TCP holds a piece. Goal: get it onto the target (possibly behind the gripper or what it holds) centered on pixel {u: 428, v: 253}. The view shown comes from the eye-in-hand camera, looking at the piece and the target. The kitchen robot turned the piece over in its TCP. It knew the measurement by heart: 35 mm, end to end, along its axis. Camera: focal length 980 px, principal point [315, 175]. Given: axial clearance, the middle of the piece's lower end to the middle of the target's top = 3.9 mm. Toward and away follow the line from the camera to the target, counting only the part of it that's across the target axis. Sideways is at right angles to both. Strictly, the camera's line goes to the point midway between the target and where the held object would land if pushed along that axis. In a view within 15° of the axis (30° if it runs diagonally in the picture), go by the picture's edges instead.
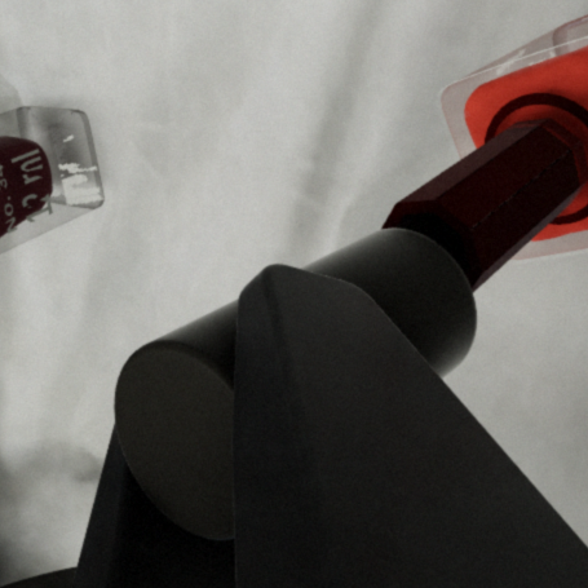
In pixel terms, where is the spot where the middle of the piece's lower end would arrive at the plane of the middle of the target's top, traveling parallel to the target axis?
[425, 288]

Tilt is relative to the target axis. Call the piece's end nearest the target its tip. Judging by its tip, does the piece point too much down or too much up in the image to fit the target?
down

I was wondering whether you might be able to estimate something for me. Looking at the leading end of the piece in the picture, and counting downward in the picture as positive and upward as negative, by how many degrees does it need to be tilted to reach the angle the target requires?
-5°

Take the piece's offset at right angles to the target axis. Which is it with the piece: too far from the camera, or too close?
Too far from the camera, 3.5 mm.

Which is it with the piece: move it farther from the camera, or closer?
Move it closer to the camera, 3.5 mm.

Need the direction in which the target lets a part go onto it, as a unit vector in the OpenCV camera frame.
[0.58, -0.32, 0.75]

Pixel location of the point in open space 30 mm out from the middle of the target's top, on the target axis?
[255, 389]

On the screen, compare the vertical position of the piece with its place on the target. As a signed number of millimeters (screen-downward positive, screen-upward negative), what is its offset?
+2.7 mm

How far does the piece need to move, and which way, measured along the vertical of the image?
2.7 mm toward the top

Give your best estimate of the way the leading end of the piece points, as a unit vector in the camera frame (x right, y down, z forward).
[0.58, -0.22, 0.78]

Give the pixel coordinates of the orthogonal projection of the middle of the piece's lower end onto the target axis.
[410, 267]

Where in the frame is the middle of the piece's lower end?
[407, 303]

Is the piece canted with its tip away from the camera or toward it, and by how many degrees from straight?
Tip away from the camera, 4°

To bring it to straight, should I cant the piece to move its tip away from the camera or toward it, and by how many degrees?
Tip toward the camera, 4°

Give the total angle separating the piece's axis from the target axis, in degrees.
6°
